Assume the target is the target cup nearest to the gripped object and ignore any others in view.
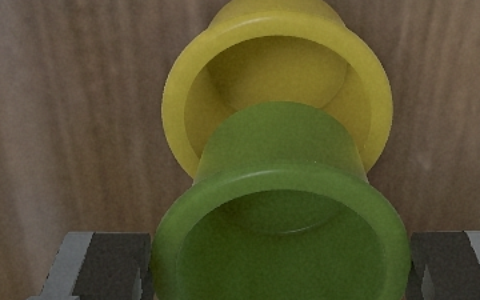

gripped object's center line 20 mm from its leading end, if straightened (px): [281, 224]
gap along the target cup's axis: 1 mm
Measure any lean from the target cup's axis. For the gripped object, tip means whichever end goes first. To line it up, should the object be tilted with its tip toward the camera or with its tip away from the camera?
Tilt it 2° with its tip toward the camera.
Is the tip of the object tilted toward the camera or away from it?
away
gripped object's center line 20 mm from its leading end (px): [281, 222]
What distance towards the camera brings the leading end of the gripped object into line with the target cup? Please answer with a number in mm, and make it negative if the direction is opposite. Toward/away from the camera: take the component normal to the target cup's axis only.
+13
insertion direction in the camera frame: [-0.05, -0.49, 0.87]
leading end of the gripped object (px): [280, 170]
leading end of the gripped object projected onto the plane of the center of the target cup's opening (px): [280, 167]
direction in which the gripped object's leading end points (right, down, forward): [-0.05, -0.47, 0.88]
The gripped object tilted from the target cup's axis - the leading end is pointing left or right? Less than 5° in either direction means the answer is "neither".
neither
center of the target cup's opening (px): [278, 122]
